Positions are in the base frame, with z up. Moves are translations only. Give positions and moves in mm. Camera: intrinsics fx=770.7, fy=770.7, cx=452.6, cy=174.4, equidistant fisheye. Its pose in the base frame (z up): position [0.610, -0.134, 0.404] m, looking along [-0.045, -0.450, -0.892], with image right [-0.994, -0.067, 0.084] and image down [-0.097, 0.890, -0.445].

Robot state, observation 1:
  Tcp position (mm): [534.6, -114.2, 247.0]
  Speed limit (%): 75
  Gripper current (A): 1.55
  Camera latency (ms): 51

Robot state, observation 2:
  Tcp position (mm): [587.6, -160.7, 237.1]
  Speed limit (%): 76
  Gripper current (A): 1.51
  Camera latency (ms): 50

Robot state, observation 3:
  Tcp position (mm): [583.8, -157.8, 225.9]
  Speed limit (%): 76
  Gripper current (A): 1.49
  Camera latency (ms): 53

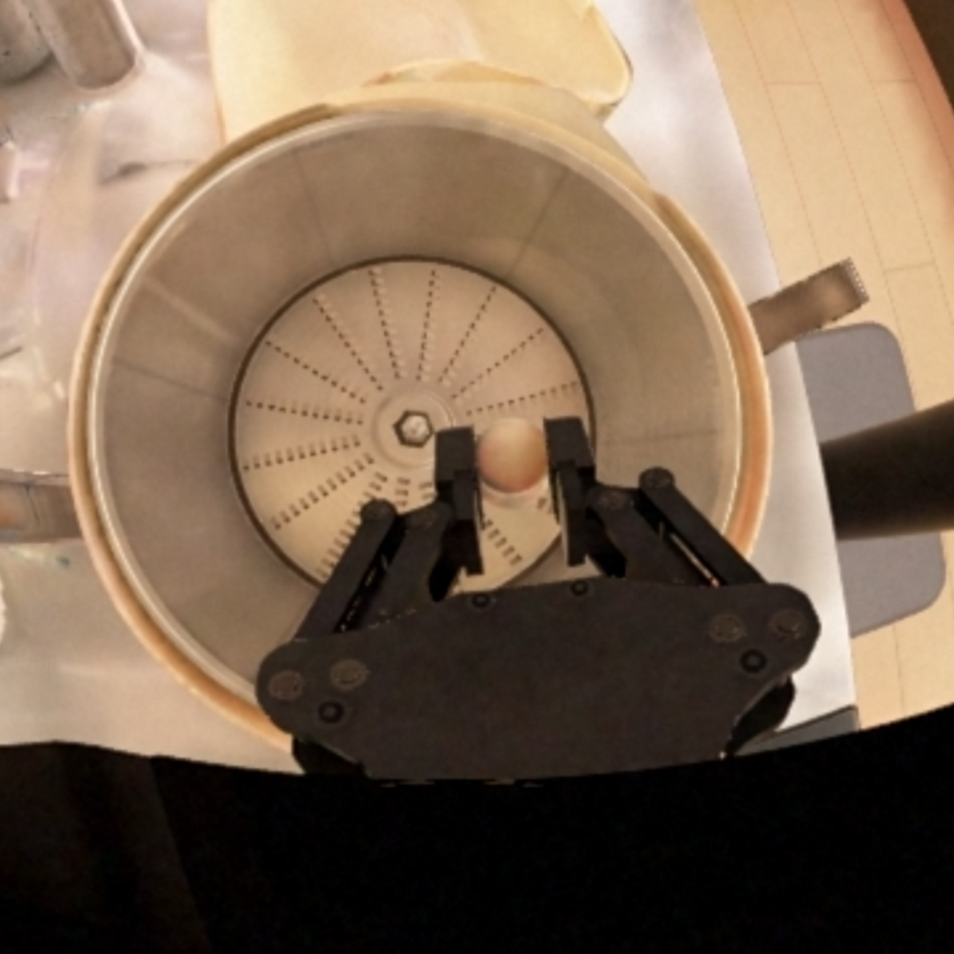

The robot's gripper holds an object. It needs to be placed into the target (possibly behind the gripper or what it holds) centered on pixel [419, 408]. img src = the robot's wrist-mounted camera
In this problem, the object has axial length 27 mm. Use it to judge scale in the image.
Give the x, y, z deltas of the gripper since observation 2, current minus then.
[-3.8, 2.9, -11.2]
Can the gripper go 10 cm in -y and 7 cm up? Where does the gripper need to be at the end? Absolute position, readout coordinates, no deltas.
[583.8, -257.8, 295.9]
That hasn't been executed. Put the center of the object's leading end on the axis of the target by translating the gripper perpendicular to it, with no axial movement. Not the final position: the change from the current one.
[23.9, -14.6, 0.0]
